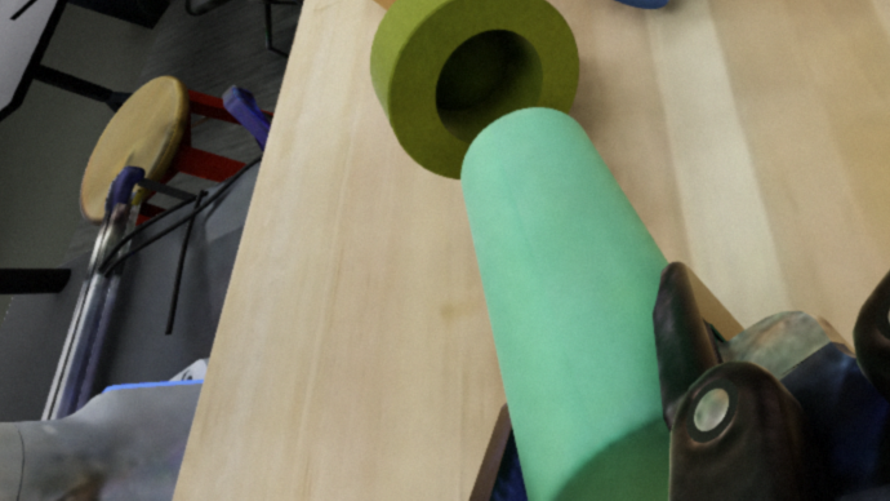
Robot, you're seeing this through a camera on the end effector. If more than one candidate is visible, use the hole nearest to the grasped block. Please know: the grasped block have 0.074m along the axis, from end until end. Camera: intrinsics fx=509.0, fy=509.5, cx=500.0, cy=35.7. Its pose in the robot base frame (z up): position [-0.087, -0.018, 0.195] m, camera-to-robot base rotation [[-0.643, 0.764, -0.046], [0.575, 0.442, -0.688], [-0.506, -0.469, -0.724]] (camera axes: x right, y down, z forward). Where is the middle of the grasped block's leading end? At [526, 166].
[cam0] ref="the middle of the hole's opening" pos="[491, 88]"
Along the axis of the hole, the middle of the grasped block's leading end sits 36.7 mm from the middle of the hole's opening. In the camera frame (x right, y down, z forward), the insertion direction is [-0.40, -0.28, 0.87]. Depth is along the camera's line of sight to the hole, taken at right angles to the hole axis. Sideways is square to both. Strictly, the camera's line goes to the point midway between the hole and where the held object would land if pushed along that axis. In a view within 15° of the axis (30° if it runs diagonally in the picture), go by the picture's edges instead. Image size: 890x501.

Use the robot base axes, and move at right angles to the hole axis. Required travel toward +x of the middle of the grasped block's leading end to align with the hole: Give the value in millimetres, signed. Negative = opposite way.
-9
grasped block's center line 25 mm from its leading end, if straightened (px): [575, 222]
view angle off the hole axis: 32 deg
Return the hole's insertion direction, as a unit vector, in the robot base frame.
[0.00, -0.95, -0.30]
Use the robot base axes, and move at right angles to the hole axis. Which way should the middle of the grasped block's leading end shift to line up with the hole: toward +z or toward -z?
+z
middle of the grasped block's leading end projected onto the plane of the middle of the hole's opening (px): [477, 110]
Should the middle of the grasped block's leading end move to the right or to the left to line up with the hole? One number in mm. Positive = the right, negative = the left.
8
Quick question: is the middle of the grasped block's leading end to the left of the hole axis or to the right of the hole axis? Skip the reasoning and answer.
left
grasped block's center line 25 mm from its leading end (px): [554, 235]
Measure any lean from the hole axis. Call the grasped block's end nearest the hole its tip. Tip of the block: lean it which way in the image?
Left
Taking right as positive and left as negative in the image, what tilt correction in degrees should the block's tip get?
-12°
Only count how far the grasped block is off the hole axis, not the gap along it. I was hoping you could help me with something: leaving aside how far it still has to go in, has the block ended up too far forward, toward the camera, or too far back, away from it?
back
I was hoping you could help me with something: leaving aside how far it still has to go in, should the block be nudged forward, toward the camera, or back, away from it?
forward
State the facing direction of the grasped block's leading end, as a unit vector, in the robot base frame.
[-0.20, -0.91, -0.36]
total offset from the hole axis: 9 mm
